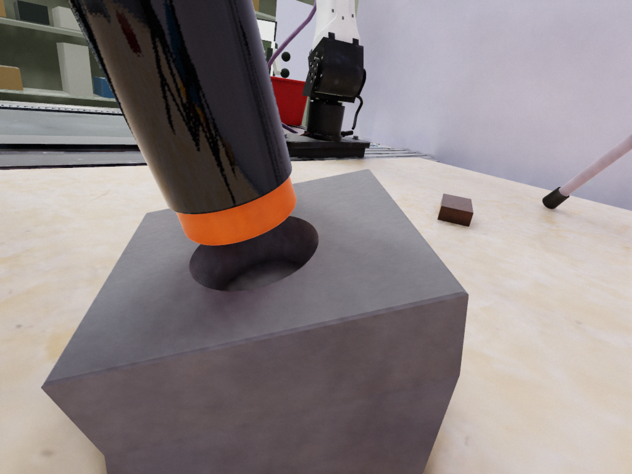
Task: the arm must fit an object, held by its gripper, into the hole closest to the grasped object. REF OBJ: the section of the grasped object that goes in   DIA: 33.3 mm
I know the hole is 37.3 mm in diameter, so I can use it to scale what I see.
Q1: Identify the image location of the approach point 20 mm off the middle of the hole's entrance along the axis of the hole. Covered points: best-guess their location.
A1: (235, 183)
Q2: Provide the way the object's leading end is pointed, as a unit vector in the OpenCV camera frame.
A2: [0.20, 0.83, 0.51]
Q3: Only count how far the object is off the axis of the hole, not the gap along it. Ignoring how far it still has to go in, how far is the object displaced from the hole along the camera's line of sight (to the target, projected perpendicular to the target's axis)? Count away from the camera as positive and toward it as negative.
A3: +2 mm
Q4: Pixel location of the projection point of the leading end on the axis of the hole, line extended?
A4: (245, 217)
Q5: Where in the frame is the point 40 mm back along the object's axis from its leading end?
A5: (185, 55)
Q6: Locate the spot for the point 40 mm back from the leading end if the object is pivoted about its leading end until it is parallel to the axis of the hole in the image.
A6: (193, 53)
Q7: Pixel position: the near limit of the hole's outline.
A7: (266, 285)
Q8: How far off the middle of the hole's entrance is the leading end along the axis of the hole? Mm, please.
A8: 10 mm
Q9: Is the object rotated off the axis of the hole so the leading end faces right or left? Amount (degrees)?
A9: Right, 3°
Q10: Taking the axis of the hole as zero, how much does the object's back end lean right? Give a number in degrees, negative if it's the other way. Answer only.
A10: -3
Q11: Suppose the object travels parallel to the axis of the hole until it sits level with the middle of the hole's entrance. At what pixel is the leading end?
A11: (251, 245)
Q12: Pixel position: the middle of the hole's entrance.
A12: (254, 247)
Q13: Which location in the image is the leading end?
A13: (242, 215)
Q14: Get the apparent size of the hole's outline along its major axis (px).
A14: 134 px
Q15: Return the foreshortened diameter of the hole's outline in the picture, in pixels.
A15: 68 px
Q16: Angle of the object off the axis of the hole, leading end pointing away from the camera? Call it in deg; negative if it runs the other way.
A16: -1
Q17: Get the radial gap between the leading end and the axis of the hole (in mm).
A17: 2 mm
